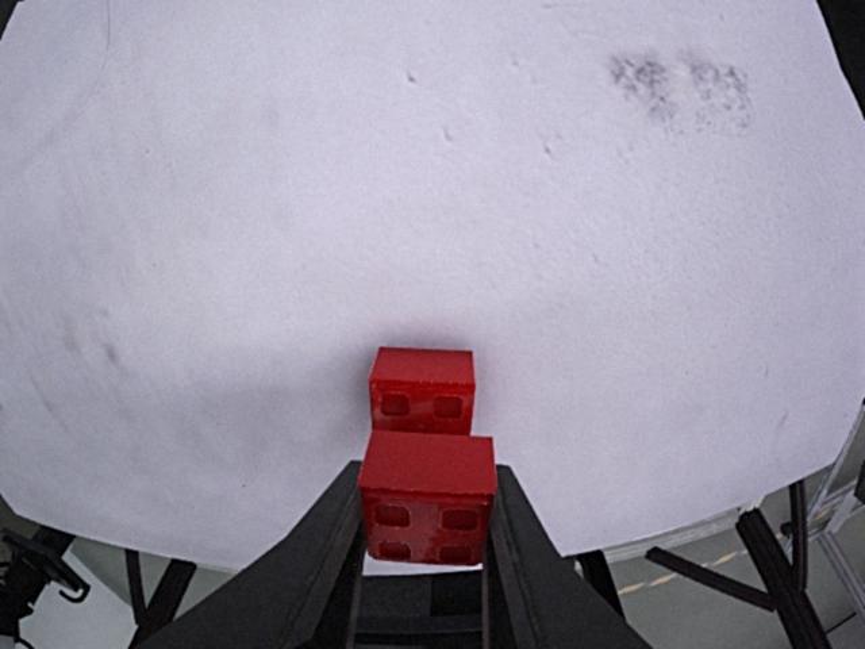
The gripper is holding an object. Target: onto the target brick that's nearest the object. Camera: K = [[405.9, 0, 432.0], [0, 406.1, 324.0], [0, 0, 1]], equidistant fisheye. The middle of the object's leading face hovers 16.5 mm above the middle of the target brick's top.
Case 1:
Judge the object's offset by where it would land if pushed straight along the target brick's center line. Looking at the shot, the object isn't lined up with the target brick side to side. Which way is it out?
Right
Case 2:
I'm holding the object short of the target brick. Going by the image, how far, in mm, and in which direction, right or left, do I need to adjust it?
4.0 mm, left
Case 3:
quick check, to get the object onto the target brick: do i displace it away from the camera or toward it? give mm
toward the camera, 3.1 mm
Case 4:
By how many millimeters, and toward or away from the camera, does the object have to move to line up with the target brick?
3.1 mm toward the camera.
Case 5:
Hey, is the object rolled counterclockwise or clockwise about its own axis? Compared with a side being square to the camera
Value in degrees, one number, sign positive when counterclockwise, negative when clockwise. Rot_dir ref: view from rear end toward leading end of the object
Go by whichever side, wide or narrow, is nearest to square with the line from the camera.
+2
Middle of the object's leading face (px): [430, 474]
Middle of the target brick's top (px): [420, 426]
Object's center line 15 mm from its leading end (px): [426, 517]
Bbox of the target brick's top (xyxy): [371, 385, 471, 462]
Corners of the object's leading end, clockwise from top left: [370, 429], [493, 435], [481, 510], [378, 504]
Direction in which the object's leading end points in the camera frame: [0.06, -0.45, 0.89]
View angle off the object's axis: 48°
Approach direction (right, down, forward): [0.04, -0.43, 0.90]
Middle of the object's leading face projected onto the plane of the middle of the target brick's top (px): [433, 435]
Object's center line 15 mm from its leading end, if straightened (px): [427, 517]
